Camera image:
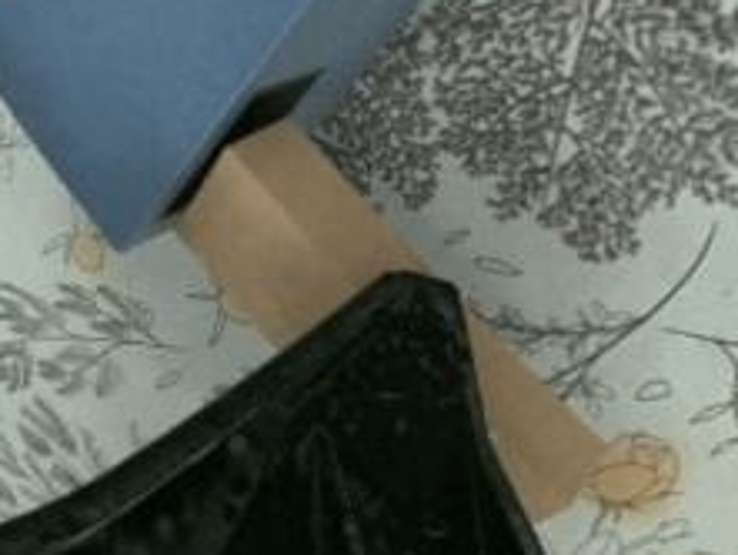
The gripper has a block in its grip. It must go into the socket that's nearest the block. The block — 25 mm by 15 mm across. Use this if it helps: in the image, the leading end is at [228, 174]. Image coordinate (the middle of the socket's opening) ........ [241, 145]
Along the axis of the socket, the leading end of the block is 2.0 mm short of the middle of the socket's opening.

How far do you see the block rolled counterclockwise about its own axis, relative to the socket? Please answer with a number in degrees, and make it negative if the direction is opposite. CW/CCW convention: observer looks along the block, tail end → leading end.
11
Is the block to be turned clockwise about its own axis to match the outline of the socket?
Yes
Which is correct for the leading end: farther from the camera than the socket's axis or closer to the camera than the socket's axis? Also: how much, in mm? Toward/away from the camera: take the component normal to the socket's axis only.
Farther, 1.4 mm
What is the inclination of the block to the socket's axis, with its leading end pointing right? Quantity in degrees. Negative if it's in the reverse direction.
1
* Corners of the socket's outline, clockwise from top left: [253, 97], [319, 74], [231, 184], [163, 215]
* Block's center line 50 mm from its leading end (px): [434, 398]
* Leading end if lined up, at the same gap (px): [249, 154]
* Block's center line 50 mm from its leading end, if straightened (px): [436, 396]
